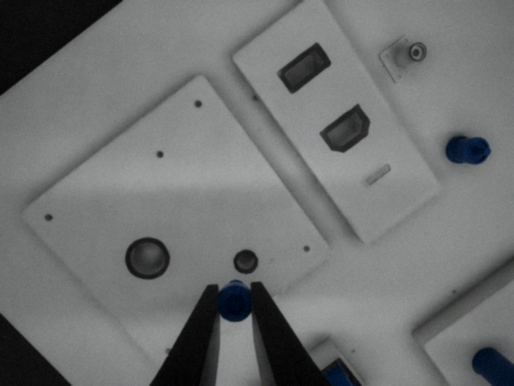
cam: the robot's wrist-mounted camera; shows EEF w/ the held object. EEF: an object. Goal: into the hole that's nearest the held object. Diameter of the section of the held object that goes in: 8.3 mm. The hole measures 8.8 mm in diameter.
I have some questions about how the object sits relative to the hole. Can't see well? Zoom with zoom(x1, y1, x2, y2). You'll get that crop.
zoom(170, 220, 290, 340)
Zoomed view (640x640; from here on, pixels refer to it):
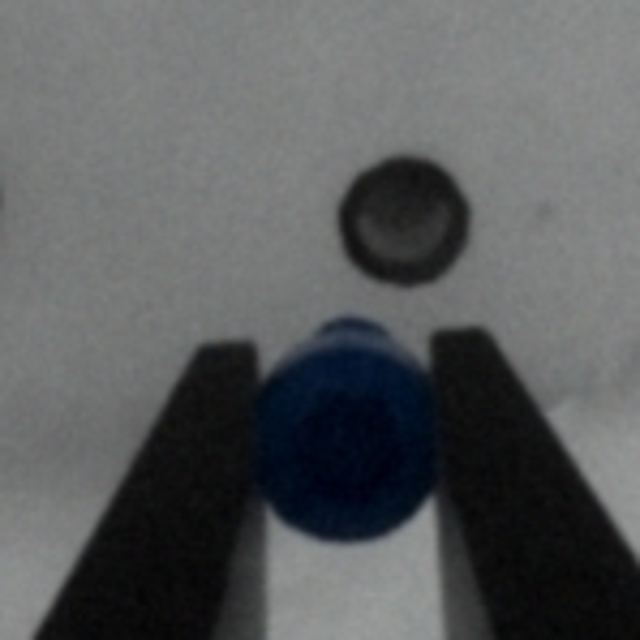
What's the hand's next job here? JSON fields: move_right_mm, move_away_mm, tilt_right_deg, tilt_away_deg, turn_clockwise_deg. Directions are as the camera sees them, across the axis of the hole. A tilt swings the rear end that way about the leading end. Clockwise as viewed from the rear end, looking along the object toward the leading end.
{"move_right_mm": 6.0, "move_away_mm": -1.4, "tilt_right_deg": 0, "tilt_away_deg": 14, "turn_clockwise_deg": 0}
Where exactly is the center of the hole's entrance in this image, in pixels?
(404, 222)
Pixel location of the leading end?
(350, 367)
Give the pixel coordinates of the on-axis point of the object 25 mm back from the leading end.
(349, 432)
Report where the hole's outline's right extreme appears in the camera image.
(450, 217)
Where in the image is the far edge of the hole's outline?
(408, 266)
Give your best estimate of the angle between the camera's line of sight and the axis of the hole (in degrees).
20°
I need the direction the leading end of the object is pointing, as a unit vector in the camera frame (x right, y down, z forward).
[-0.06, 0.09, 0.99]
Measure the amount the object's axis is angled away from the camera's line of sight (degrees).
10°
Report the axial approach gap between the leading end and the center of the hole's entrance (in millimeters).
28.2 mm
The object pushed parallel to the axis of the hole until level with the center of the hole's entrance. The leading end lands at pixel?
(343, 243)
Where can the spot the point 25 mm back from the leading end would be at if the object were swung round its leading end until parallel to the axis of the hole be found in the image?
(358, 522)
